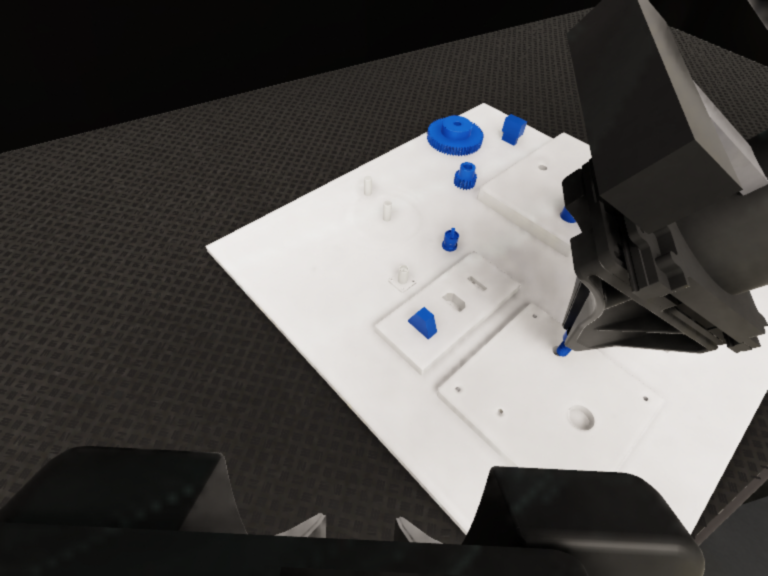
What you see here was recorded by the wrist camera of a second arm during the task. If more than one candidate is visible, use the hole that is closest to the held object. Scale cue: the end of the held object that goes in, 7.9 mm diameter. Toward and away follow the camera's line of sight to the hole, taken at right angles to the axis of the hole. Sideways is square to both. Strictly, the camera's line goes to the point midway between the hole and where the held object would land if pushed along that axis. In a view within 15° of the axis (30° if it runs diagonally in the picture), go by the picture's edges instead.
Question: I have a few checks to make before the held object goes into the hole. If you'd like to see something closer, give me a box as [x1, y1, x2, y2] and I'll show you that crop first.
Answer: [510, 300, 610, 400]
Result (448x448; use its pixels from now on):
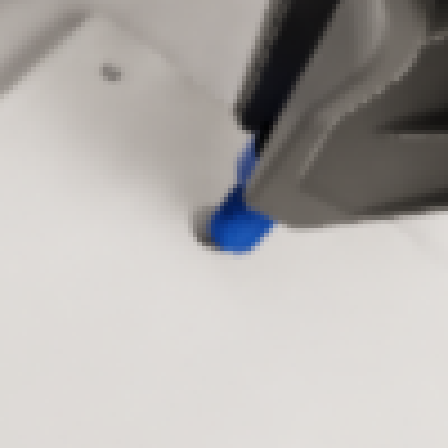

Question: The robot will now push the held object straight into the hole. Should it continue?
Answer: No. Swing the held object's rear end 6° further from the camera, pivoting on its leading end. Move the held object 2.4 mm to the left and 3.0 mm further from the camera. Then guide it straight in.

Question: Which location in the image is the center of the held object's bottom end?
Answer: (233, 232)

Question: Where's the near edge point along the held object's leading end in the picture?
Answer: (220, 250)

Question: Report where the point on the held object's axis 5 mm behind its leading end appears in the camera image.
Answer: (243, 219)

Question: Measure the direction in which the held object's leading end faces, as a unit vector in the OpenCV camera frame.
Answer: [0.01, 0.54, 0.84]

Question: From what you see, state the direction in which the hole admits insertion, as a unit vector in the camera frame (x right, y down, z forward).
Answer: [-0.04, 0.62, 0.78]

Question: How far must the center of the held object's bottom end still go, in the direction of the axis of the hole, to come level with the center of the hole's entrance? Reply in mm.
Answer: 5.3 mm

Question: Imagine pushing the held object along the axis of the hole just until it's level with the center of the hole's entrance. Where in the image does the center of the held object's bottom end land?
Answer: (221, 249)
